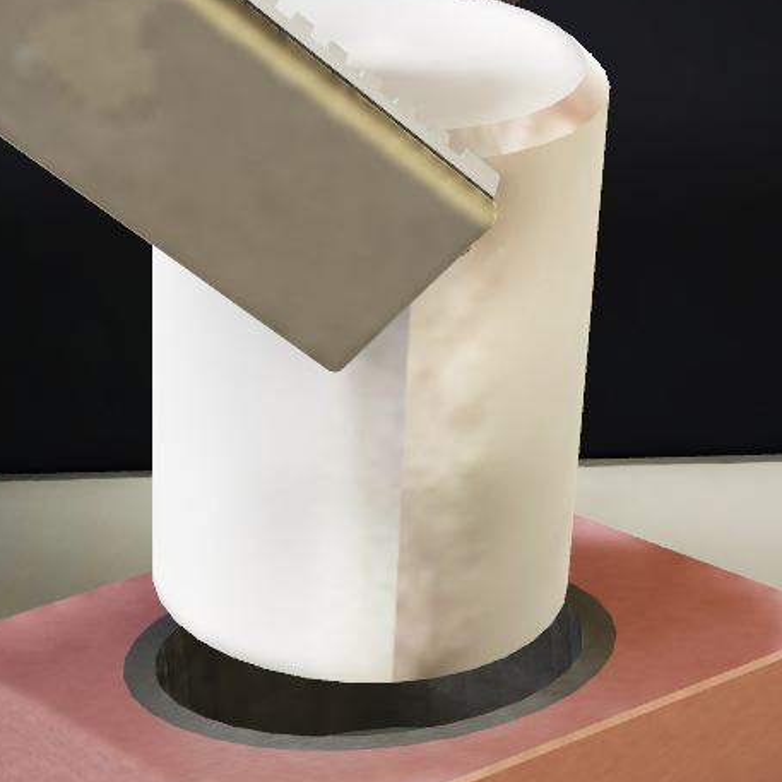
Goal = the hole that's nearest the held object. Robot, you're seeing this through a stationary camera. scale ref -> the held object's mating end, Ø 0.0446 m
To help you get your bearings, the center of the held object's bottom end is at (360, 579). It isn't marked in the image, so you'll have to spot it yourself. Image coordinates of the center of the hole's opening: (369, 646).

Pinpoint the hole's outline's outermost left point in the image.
(154, 664)

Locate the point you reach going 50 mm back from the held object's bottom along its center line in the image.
(377, 147)

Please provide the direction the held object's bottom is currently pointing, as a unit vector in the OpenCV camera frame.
[-0.05, 0.88, 0.47]

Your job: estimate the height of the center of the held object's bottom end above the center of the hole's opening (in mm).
7 mm

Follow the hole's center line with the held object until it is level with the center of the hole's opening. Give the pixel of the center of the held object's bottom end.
(365, 642)

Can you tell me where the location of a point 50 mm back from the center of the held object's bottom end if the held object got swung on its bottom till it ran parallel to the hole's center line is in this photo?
(323, 124)

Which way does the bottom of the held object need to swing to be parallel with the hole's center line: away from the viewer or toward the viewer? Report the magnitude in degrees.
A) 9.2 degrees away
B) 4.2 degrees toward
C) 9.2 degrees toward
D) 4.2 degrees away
C

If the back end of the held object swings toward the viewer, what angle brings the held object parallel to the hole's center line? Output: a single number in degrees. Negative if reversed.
-9.2

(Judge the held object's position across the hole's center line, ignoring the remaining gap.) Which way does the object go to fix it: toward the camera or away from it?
Toward the camera, 1 mm.

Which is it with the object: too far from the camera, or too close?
Too far from the camera, 1 mm.
